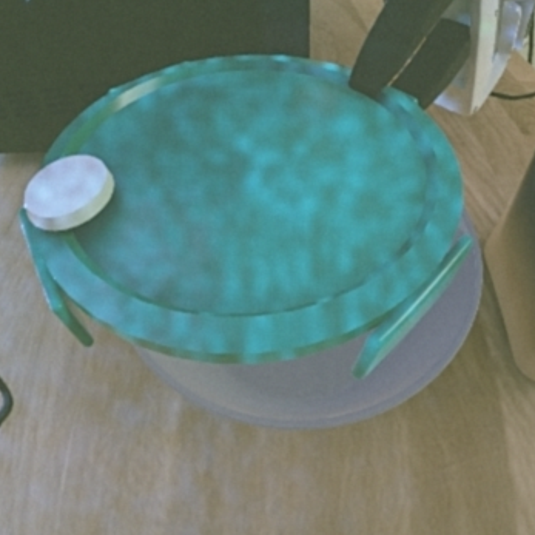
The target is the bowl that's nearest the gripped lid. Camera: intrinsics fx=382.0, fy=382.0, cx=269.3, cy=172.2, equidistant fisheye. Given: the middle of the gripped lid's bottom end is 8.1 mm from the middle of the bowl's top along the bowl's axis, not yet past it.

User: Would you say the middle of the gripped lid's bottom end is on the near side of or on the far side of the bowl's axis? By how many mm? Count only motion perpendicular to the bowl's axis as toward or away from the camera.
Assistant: far side, 12 mm

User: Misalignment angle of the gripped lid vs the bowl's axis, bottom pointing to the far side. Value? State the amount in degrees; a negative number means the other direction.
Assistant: -2

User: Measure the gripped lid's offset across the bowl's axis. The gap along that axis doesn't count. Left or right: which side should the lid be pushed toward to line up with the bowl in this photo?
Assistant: right
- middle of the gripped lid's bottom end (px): (246, 194)
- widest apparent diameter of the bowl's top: 373 px
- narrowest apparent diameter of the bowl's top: 310 px
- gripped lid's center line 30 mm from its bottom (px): (241, 125)
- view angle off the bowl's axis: 38°
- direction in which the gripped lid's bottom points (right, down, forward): [0.01, 0.76, 0.65]
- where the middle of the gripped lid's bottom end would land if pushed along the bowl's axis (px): (248, 208)
